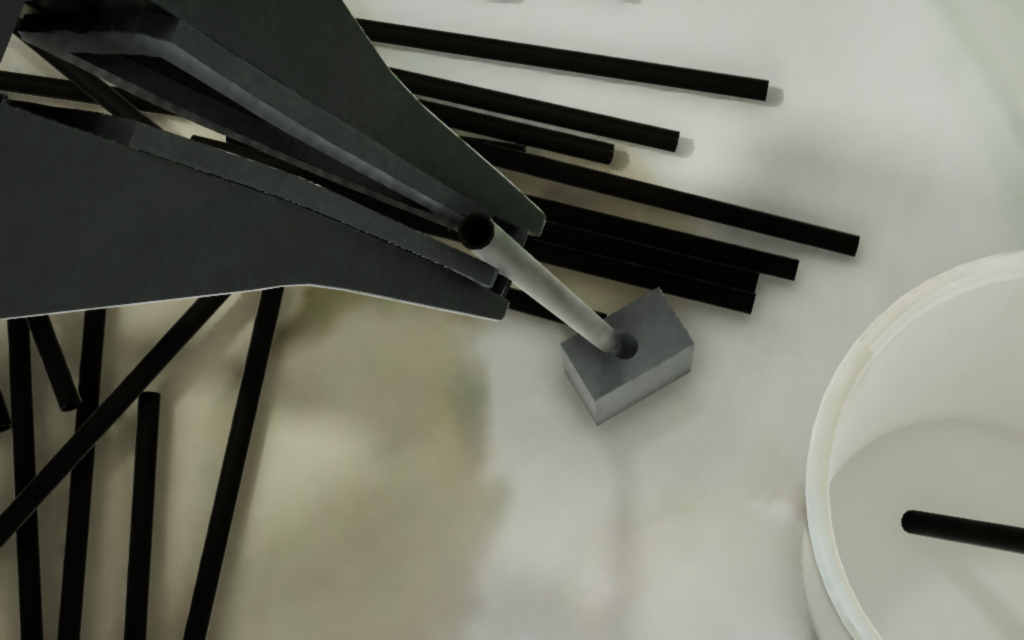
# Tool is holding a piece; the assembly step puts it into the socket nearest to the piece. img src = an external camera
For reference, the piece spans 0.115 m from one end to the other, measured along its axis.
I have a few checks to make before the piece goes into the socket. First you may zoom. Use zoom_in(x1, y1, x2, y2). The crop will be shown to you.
zoom_in(570, 260, 690, 380)
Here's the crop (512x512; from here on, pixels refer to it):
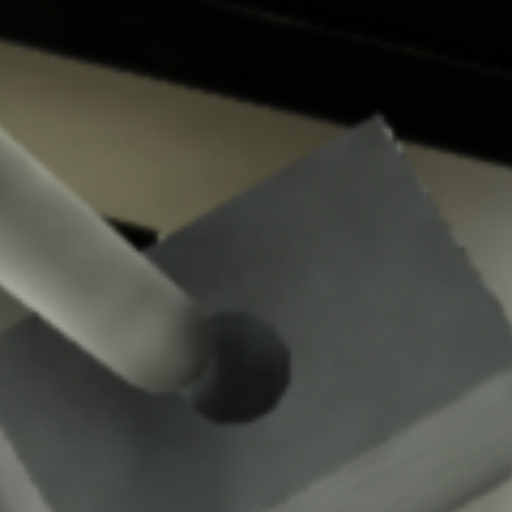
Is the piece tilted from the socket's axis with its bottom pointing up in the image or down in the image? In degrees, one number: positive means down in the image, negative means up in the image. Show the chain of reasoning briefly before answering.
Bottom at (163, 343)
30 mm back along its center line: (59, 257)
If it were straight, that would be at (155, 148)
The difference has a component of 104.0 px down in the image
At about 25.66 px/mm, that's 104.0 / 25.66 = 4.1 mm
Its back end leans asin(4.1 / 30) = 8° that way, so its bottom points up in the image
So: -8
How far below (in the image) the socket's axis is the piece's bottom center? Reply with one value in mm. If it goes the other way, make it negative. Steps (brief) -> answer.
Bottom at (163, 343), socket at (232, 368)
Gap along the axis ≈ 2.3 mm
Pushed straight in, it lands at (163, 357)
Its miss has a component of 12.3 px up in the image
Scale that way ≈ 23.23 px/mm
Offset = 12.3 / 23.23 = 0.5 mm
So: -0.5
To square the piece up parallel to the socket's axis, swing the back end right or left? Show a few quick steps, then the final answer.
Bottom at (163, 343)
30 mm back along its center line: (59, 257)
If it were straight, that would be at (155, 148)
The difference has a component of 97.2 px left
At about 26.62 px/mm, that's 97.2 / 26.62 = 3.7 mm
Its back end leans asin(3.7 / 30) = 7° that way, so its bottom points right
So: right
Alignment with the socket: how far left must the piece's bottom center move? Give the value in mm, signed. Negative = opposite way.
-2.9
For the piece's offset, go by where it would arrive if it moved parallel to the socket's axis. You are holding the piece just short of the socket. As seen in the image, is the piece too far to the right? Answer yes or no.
No
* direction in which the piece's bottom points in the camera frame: [0.18, 0.12, 0.98]
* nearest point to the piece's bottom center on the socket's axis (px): (232, 354)
